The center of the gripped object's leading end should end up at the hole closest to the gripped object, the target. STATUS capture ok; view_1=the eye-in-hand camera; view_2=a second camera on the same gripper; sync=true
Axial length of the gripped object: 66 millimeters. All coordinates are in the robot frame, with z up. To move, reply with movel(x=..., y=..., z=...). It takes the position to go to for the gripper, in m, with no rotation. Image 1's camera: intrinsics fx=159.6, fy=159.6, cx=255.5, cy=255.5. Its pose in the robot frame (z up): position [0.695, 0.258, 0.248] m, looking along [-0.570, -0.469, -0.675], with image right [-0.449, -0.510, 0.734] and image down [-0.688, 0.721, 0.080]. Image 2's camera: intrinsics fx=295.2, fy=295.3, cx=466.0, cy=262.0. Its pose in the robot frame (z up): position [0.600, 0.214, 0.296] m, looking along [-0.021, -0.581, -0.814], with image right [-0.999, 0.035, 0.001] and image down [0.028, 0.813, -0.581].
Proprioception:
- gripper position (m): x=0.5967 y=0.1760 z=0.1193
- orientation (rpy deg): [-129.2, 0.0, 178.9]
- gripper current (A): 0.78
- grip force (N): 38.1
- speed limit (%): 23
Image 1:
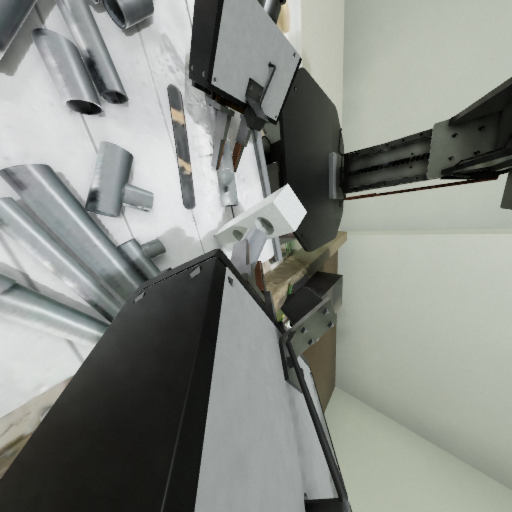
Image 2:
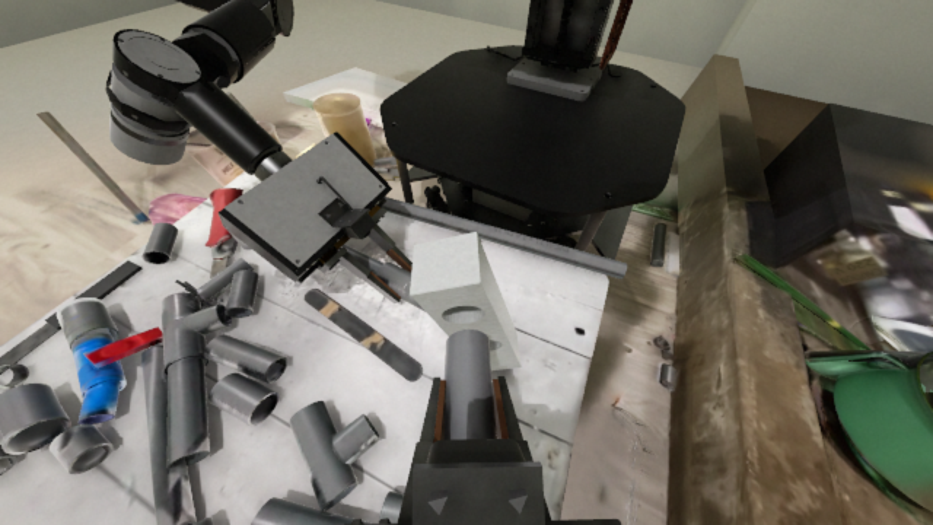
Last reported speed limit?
23%
